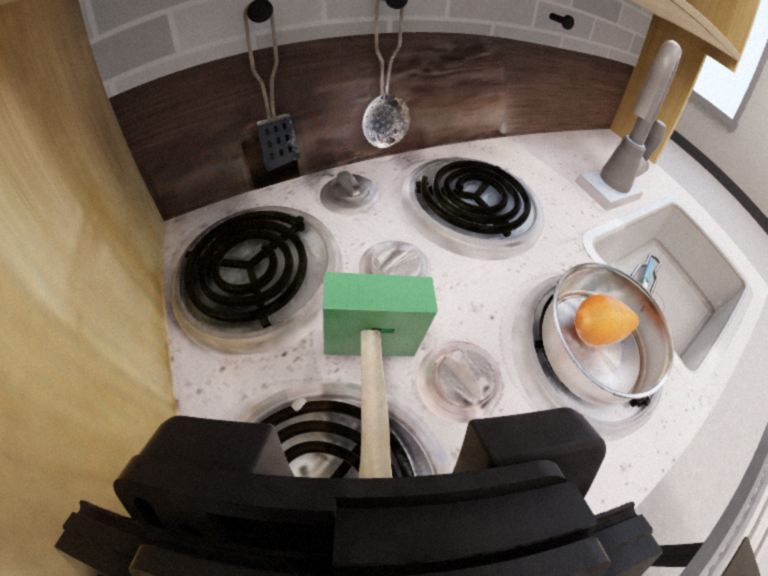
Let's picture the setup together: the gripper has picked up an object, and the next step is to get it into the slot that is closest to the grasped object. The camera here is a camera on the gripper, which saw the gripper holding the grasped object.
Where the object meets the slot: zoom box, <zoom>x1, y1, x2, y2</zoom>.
<zoom>320, 310, 430, 420</zoom>
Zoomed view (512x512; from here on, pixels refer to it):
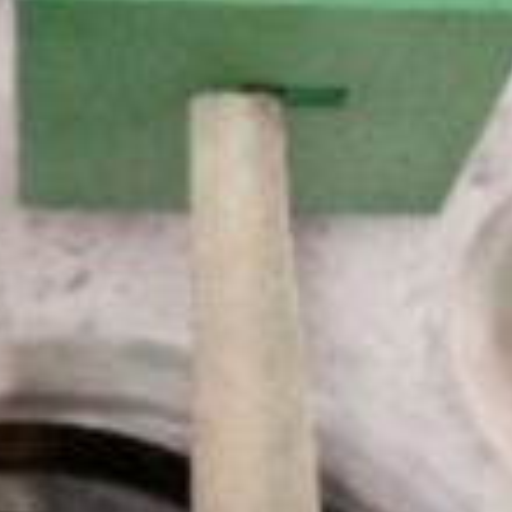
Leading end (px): (234, 99)
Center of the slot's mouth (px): (292, 97)
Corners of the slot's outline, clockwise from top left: (240, 84), (349, 87), (342, 108), (235, 106)
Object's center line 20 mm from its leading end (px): (237, 259)
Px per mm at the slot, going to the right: 8.7
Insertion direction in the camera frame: [-0.05, -0.81, 0.59]
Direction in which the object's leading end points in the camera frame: [-0.04, -0.80, 0.60]
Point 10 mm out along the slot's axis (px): (296, 174)

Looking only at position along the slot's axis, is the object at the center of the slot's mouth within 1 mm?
Yes
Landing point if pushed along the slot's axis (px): (234, 96)

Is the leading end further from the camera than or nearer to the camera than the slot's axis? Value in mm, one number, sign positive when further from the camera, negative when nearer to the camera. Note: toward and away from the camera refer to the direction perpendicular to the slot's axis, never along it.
-1

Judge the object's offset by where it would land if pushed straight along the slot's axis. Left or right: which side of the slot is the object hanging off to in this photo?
left

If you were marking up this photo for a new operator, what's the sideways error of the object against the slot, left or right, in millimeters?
Left, 7 mm

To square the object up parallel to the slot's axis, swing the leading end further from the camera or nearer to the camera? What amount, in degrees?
1° nearer
